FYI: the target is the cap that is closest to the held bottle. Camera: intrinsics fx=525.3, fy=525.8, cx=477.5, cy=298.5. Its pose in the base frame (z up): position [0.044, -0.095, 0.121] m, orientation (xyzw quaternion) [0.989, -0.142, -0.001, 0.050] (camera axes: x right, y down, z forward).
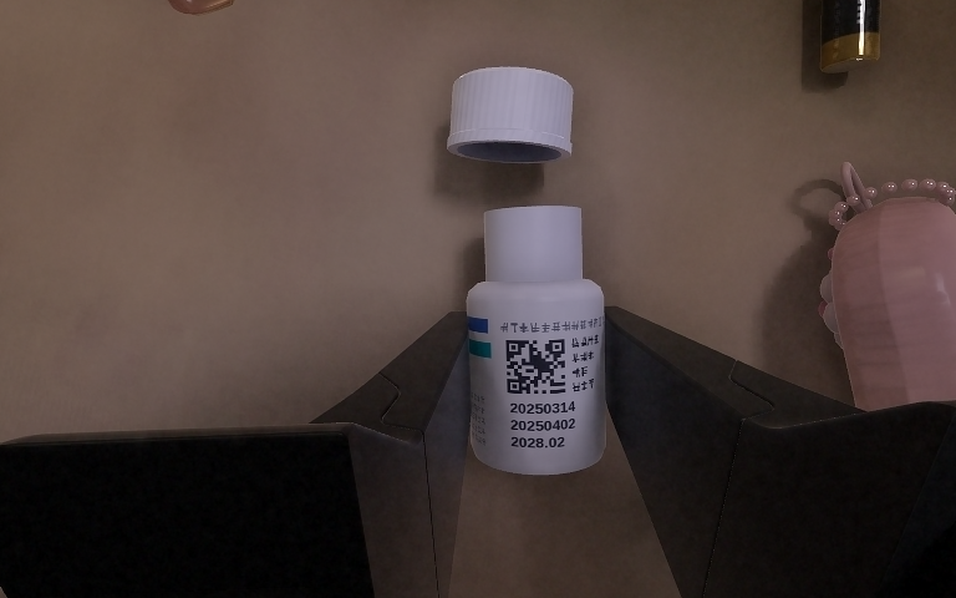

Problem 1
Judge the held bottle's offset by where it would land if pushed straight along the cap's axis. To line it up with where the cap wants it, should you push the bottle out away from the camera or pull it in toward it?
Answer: Push out

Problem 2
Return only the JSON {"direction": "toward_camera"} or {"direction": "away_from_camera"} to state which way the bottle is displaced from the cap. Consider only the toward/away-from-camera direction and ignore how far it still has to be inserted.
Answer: {"direction": "toward_camera"}

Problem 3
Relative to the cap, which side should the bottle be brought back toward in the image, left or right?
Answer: Left

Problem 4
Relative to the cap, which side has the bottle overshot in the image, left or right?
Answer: Right

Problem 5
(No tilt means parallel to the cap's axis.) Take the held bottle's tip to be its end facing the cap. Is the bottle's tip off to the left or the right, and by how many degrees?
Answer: The left, 5°

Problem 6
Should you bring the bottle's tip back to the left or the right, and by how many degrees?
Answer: The right, 5°

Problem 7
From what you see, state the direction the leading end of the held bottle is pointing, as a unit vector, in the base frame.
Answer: [0.25, 0.97, -0.03]

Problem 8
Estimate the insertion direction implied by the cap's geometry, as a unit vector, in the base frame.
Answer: [0.34, 0.94, 0.00]

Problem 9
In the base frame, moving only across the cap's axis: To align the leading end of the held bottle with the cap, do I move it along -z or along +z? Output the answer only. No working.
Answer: -z

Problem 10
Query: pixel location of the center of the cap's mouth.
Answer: x=508, y=153

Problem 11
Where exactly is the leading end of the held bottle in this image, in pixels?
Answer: x=532, y=211

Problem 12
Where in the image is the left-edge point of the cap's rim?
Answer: x=456, y=150

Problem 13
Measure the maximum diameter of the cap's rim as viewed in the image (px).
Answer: 106

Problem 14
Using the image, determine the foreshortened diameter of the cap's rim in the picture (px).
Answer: 19

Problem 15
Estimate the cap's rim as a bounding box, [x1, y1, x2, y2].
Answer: [456, 142, 561, 161]

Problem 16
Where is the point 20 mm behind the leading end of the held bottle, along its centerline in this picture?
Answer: x=534, y=312

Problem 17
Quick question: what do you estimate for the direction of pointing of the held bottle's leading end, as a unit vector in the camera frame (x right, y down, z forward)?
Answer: [-0.03, -1.00, -0.07]

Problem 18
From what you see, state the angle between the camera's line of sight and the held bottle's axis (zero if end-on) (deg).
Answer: 85

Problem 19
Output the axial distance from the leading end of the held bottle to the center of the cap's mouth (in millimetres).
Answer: 11.5

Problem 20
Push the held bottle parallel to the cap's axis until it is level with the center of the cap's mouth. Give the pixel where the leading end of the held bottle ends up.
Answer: x=536, y=151
